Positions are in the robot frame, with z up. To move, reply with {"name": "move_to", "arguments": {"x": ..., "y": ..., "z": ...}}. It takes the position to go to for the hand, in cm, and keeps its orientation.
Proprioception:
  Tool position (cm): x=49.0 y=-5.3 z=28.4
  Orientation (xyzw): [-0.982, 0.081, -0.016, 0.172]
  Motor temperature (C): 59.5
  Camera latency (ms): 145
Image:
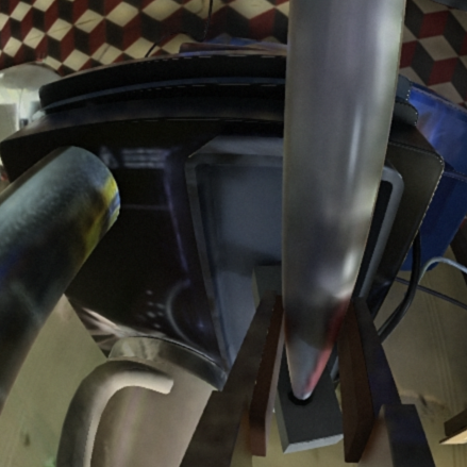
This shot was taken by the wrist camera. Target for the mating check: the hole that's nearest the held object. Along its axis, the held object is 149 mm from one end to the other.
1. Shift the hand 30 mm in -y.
{"name": "move_to", "arguments": {"x": 49.0, "y": -8.3, "z": 28.4}}
